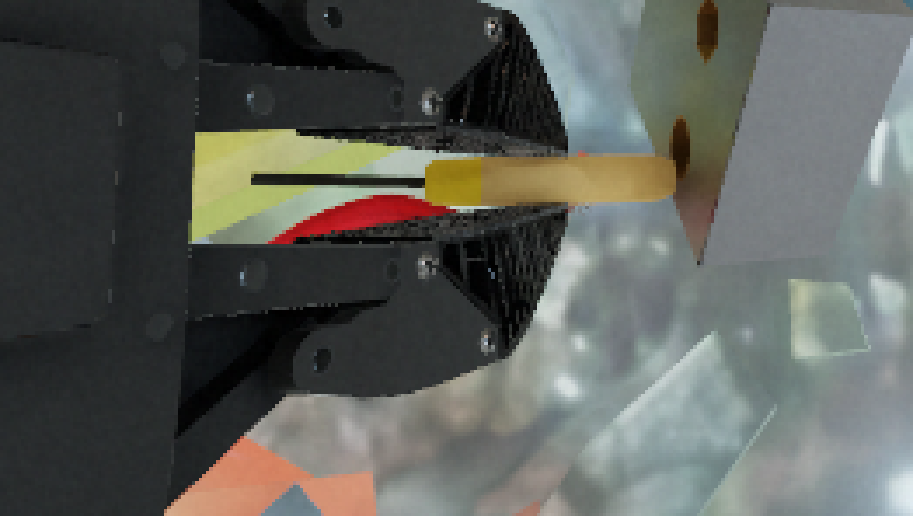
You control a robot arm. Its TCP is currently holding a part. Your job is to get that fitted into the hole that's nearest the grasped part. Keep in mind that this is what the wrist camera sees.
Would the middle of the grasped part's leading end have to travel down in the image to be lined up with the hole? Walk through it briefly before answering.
Leading end at (670, 177), hole at (679, 148)
Gap along the axis ≈ 2.0 mm
Pushed straight in, it lands at (677, 177)
Its miss has a component of 29.2 px down in the image
Scale that way ≈ 3.54 px/mm
Offset = 29.2 / 3.54 = 8.2 mm
Answer: no
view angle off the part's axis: 73°
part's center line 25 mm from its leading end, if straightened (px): (580, 180)
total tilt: 1°
